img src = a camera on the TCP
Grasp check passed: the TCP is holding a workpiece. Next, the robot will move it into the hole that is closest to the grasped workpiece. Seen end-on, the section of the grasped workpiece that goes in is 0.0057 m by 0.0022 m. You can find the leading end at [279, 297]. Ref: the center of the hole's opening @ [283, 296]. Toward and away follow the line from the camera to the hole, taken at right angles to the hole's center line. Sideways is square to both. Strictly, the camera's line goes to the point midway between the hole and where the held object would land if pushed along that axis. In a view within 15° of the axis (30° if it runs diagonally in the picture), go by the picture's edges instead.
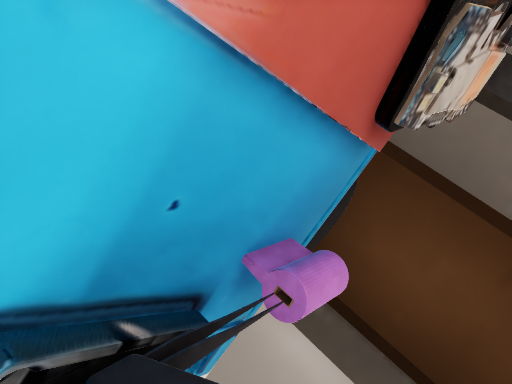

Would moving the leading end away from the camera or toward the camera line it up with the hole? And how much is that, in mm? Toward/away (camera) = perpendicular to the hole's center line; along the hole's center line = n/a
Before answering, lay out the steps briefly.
Leading end at [279, 297], hole at [283, 296]
Gap along the axis ≈ 3.1 mm
Pushed straight in, it lands at [283, 294]
Its miss has a component of 1.1 px toward the camera
Scale that way ≈ 2.19 px/mm
Offset = 1.1 / 2.19 = 0.5 mm
Final answer: Away, 0.5 mm

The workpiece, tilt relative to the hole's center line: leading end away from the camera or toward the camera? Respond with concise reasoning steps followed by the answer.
If it were straight, the workpiece would be seen about 38° from end-on
It's seen about 42° from end-on
Its back end leans 42 - 38 = 4° away from the camera, so its leading end points toward the camera
Final answer: Toward

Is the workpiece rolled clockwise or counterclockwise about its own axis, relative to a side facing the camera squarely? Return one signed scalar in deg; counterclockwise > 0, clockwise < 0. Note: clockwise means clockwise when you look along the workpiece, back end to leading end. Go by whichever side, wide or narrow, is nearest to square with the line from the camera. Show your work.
Across its leading end, its midline runs from [273, 292] to [284, 301]
Square to the camera, that would run from [275, 290] to [282, 303]
So it's rolled about 30° counterclockwise
Final answer: +30

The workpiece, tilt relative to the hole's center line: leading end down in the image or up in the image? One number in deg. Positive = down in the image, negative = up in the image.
-1

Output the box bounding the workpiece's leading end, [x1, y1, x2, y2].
[273, 292, 285, 302]

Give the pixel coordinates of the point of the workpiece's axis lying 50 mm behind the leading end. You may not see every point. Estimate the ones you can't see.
[172, 359]

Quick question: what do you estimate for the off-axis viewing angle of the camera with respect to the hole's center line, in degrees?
38°

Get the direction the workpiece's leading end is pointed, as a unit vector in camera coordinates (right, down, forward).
[0.62, -0.17, 0.76]

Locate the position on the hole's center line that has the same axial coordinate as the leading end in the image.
[278, 299]

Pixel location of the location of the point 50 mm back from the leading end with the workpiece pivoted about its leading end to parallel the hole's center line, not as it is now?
[177, 351]
